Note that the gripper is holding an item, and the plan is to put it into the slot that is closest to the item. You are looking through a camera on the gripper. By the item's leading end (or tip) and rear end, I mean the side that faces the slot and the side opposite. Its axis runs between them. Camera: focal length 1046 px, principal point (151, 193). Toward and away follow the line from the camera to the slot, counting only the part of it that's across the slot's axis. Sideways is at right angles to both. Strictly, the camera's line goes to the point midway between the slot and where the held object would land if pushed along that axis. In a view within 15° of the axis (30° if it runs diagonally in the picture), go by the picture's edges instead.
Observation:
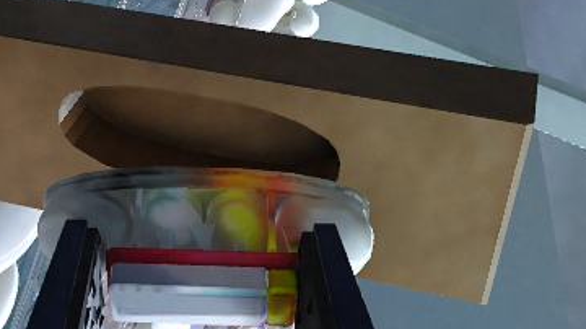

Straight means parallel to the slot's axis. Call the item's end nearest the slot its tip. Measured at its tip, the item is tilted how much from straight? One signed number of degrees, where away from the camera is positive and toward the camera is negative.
-4°
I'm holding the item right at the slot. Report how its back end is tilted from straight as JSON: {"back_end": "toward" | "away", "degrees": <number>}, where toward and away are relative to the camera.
{"back_end": "away", "degrees": 4}
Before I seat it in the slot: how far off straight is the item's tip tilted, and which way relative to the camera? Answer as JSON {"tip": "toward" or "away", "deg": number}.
{"tip": "toward", "deg": 4}
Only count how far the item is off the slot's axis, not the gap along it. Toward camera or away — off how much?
11.4 mm toward the camera.
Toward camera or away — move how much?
11.4 mm away from the camera.
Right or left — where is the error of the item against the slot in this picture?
Right
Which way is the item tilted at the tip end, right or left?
Left
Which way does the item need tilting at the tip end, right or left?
Right
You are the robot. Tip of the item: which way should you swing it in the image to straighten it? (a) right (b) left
a
